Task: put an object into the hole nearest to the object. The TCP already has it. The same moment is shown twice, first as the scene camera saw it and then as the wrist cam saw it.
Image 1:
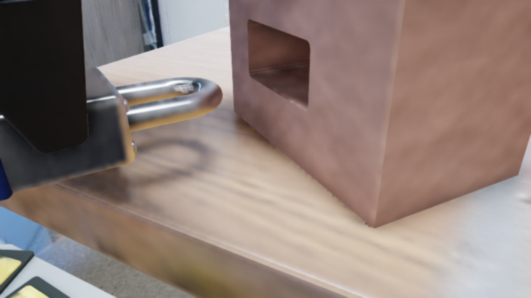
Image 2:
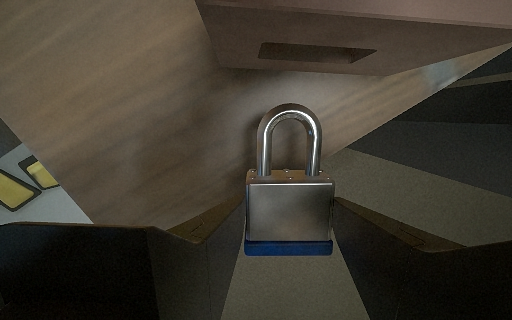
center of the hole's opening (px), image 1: x=274, y=61
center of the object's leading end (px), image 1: x=218, y=89
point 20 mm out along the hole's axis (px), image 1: x=217, y=70
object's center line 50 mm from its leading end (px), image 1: x=53, y=120
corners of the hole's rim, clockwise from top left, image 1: x=247, y=18, x=310, y=41, x=307, y=112, x=249, y=76
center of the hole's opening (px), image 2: x=312, y=54
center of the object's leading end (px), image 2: x=290, y=102
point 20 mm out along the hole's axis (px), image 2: x=307, y=107
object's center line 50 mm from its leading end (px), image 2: x=286, y=207
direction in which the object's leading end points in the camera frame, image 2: [0.00, -0.98, -0.21]
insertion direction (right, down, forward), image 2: [0.04, -0.98, -0.20]
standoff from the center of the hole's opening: 18.1 mm
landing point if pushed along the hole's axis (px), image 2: x=293, y=59
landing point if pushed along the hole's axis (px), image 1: x=267, y=81
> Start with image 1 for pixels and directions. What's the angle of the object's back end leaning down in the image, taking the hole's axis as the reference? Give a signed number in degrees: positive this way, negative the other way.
+0.9
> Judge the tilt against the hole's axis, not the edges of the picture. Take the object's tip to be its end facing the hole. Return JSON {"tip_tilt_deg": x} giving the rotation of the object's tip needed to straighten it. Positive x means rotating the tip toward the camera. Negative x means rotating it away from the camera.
{"tip_tilt_deg": 1.9}
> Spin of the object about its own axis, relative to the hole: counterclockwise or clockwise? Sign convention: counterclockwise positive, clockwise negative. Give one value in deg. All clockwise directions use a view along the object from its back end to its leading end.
+3.6
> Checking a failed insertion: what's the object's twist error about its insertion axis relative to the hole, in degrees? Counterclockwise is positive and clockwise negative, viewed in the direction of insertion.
3.6°
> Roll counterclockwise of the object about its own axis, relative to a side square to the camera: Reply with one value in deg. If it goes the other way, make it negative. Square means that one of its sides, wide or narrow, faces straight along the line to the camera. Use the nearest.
-16.9
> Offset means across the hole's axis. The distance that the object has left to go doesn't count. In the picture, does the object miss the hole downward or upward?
It misses downward in the picture.
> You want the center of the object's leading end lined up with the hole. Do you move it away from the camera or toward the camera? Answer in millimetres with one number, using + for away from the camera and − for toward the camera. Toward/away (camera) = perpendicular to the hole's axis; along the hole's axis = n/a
-7.6
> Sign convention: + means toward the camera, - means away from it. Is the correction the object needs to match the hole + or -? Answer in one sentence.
The correction is +.
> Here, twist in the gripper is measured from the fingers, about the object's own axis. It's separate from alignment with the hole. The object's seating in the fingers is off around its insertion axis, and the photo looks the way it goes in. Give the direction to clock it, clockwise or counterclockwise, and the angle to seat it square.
counterclockwise, 4.0°
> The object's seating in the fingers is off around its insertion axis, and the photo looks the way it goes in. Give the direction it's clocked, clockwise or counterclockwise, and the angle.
clockwise, 4.0°
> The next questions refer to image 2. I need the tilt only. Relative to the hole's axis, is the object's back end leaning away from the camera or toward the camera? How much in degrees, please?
away, 0.8°
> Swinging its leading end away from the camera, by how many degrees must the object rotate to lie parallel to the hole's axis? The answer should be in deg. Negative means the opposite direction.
+0.8
